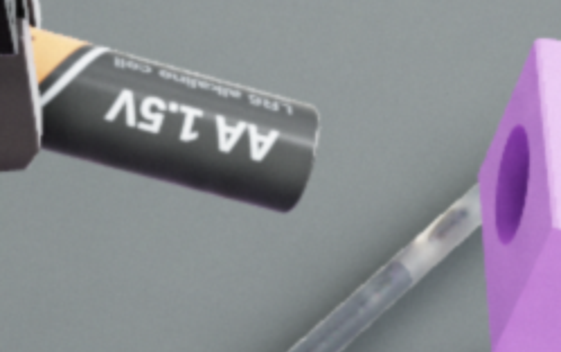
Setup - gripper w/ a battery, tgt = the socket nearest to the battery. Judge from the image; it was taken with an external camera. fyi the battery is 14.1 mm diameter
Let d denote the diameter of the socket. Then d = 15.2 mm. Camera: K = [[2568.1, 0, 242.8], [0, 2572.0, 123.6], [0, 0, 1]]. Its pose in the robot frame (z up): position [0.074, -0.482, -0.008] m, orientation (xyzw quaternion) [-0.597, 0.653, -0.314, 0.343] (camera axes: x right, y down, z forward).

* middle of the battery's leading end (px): [302, 160]
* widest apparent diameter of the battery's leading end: 112 px
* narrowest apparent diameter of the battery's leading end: 30 px
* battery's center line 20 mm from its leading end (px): [152, 120]
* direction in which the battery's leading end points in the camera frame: [0.94, 0.26, 0.24]
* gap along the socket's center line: 25.5 mm
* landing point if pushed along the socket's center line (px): [498, 185]
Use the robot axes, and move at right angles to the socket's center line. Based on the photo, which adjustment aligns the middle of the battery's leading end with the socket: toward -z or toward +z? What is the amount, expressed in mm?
3.8 mm +z
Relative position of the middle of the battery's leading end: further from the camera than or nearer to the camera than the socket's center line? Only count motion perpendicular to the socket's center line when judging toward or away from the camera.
further
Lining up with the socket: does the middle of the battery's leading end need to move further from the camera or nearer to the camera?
nearer
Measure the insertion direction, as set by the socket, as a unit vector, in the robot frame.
[0.00, -0.97, -0.26]
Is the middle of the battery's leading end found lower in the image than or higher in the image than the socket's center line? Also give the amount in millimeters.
0.3 mm lower
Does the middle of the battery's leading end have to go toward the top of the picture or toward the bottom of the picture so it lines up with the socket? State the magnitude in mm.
0.3 mm up
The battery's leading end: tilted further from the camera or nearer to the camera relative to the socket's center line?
further
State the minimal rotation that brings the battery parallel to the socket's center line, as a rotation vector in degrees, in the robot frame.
[-10, 0, 0]
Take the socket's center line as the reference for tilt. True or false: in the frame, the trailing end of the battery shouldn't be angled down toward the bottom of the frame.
False
